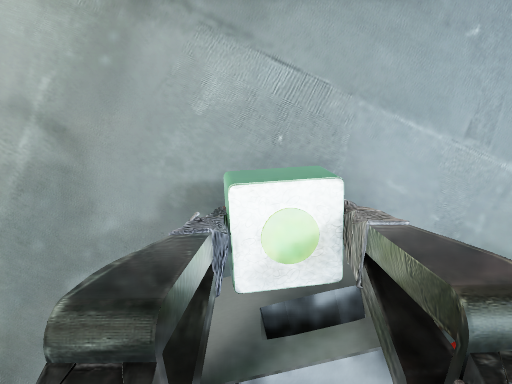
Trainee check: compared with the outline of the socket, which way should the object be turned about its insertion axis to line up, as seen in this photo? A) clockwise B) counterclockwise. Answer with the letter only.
A
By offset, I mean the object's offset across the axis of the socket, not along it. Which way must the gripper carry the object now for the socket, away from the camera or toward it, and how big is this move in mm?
Toward the camera, 3 mm.
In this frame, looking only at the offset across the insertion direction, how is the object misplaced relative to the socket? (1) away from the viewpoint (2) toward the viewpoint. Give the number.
1
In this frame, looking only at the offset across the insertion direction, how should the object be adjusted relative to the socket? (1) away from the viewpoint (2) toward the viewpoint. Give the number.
2
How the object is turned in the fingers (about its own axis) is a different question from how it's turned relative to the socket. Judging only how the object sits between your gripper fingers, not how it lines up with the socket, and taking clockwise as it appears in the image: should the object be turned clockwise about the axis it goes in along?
Yes
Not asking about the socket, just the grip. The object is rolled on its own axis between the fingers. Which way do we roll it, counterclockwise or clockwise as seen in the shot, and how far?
Clockwise, 10°
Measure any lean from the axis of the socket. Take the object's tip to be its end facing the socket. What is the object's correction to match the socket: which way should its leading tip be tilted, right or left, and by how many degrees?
Right, 10 degrees
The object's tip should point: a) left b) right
b
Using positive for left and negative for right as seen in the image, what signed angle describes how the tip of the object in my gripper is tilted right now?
10°
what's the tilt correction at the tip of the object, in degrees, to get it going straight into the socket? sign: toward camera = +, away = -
+4°
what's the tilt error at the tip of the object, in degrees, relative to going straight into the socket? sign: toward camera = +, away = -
-4°
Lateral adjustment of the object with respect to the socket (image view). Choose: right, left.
Right
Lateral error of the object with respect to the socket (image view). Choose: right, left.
Left
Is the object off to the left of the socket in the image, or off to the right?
It's off to the left.
